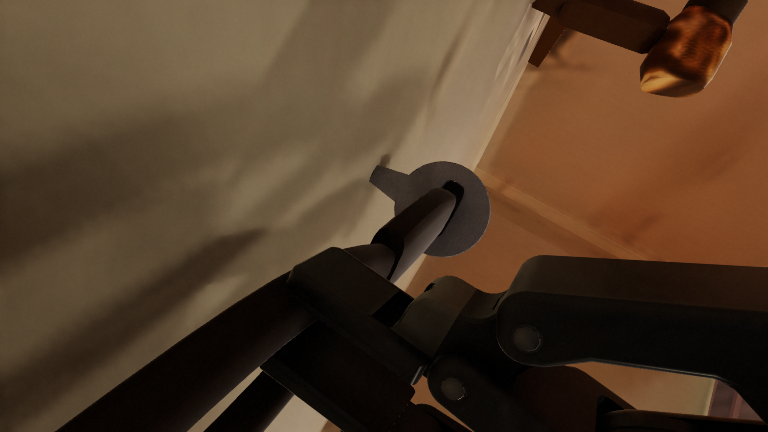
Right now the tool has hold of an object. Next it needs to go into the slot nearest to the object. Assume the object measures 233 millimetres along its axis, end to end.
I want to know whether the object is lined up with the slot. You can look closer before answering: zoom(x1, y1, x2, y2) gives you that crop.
zoom(340, 130, 510, 300)
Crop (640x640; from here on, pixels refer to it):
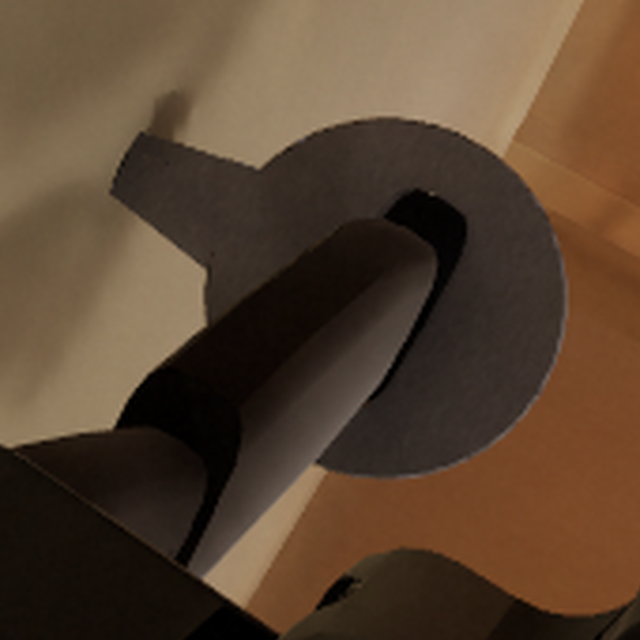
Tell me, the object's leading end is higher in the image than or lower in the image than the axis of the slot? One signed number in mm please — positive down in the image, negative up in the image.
1.2
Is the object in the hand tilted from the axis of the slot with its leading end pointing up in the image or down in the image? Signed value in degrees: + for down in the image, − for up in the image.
-15
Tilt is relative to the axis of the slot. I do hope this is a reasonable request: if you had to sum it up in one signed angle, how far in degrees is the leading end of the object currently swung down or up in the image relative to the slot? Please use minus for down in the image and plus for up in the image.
+15°
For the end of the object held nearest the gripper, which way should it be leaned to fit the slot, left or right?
right
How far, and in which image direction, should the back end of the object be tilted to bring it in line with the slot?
13° to the right
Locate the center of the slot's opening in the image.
[382, 299]
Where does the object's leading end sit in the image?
[367, 308]
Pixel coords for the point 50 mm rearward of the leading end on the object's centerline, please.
[242, 427]
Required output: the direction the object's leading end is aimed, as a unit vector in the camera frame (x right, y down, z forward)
[0.40, -0.30, 0.87]
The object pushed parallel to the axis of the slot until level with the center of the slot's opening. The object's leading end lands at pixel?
[372, 307]
